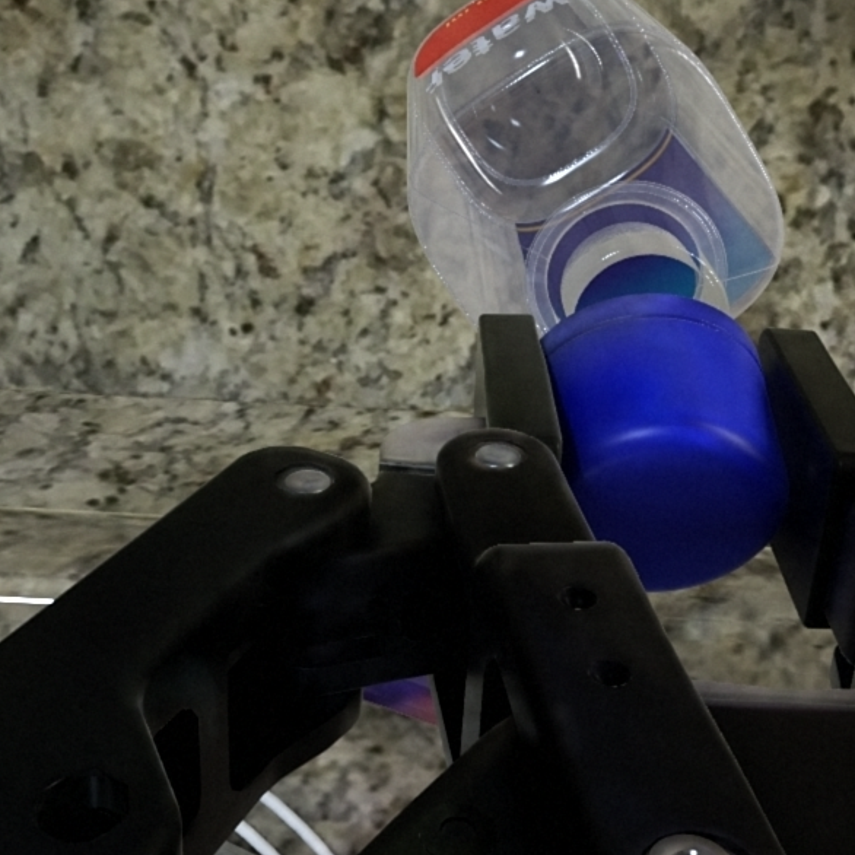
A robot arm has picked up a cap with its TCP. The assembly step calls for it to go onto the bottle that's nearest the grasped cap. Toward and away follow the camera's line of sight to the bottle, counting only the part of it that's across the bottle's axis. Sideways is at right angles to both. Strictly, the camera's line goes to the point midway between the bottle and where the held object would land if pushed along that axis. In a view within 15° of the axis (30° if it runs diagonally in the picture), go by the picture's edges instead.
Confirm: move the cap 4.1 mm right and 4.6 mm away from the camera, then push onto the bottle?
Not yet. Tilt the cap's rear end 9 degrees right and 18 degrees towards the camera, pivoting on its leading end. Then make that move, and slide it straight on.
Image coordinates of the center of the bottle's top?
(645, 323)
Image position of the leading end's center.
(638, 383)
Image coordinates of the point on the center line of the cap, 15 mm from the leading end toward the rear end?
(652, 469)
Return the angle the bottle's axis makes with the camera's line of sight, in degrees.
23
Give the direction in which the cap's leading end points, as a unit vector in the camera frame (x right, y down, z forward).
[0.01, -0.67, 0.74]
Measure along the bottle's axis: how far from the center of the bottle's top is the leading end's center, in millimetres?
27.8 mm
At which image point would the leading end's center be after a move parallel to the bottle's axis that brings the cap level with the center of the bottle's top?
(608, 307)
